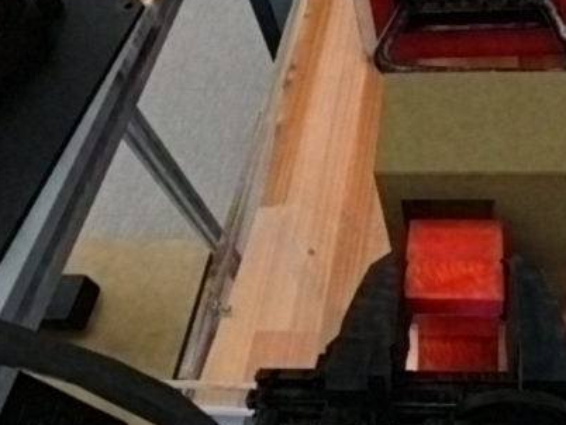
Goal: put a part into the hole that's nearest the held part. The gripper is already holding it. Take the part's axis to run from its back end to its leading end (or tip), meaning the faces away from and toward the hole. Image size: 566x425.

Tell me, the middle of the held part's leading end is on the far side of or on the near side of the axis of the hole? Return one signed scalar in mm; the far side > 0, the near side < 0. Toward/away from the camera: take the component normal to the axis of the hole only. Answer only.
2.8
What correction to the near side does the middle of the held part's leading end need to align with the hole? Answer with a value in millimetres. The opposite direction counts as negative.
2.8
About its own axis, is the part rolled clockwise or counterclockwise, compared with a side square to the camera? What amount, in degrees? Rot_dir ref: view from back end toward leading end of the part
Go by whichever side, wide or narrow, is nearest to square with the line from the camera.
Counterclockwise, 2.4°
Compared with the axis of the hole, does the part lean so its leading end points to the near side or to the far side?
Far side
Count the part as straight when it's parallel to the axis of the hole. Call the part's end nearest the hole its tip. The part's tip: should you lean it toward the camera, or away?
toward
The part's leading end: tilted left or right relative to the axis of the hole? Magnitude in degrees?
Right, 0.6°
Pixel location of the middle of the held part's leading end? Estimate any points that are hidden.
(458, 275)
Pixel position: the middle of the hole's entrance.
(450, 250)
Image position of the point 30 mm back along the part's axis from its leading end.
(455, 351)
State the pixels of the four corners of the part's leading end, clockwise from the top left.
(410, 218), (502, 218), (496, 320), (423, 319)
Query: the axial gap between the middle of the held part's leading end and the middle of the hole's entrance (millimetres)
8.2 mm
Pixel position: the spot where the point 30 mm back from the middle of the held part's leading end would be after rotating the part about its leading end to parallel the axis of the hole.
(456, 356)
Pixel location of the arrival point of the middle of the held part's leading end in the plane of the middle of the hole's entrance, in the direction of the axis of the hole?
(458, 254)
